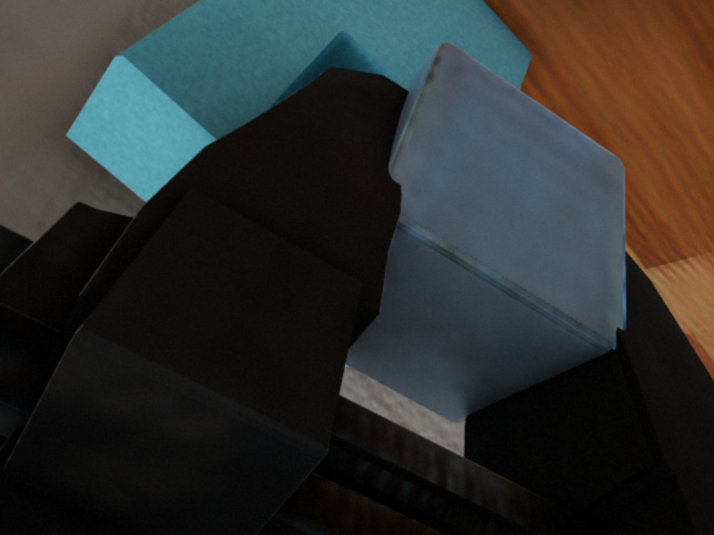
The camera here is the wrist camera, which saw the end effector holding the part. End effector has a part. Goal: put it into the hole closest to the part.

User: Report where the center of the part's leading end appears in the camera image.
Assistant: (397, 284)
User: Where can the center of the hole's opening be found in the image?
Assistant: (372, 134)
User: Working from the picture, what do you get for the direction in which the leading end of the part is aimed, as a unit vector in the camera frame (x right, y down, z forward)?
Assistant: [-0.50, 0.54, 0.68]
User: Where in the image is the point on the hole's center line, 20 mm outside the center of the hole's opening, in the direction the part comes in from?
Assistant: (451, 73)
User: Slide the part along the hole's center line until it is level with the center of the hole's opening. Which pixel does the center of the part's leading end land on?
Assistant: (378, 293)
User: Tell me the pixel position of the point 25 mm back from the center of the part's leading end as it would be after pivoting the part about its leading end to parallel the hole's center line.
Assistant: (531, 219)
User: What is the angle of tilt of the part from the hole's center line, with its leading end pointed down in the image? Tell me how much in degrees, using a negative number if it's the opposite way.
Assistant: 9
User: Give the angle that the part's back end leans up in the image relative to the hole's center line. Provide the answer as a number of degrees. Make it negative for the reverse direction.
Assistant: 9
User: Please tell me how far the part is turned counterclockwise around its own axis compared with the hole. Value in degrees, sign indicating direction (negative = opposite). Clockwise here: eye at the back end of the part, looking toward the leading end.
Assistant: 6
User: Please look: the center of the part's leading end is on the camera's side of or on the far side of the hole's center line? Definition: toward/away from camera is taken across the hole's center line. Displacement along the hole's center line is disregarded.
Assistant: Camera's side
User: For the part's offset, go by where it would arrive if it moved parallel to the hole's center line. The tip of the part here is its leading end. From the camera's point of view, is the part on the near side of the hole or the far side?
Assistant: The near side.
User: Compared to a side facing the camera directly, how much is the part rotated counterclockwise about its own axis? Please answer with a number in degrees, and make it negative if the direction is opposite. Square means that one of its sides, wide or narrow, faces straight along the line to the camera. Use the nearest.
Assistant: 27
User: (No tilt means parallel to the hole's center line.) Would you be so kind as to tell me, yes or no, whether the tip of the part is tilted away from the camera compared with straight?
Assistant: Yes
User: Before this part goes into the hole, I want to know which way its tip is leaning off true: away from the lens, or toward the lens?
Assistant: Away from the lens
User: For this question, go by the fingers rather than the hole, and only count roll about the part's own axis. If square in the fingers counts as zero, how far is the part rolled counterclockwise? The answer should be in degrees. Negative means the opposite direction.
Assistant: -1
